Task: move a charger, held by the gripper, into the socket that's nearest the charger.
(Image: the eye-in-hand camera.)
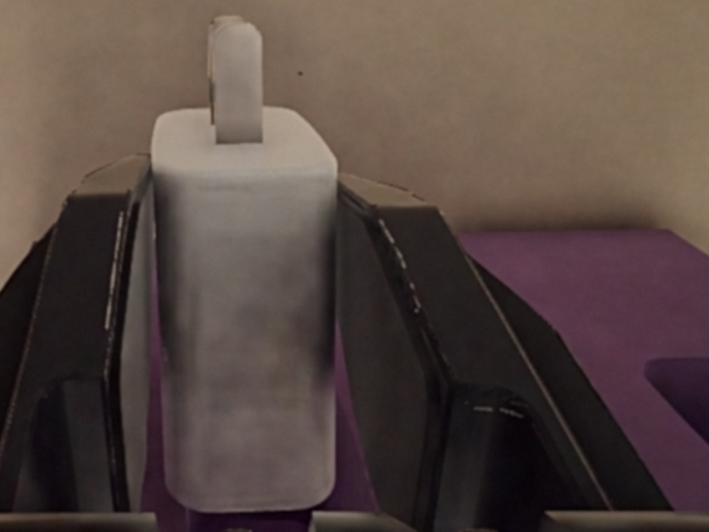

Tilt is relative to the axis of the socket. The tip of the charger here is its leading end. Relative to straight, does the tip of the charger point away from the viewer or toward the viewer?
toward

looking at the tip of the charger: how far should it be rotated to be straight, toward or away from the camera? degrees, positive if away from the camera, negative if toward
+4°

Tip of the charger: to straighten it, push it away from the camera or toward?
Away

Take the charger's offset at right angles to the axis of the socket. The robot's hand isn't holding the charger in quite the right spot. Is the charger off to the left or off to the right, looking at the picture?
It's off to the left.

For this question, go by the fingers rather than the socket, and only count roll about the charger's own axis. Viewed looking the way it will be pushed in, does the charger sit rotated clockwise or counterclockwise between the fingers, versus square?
counterclockwise
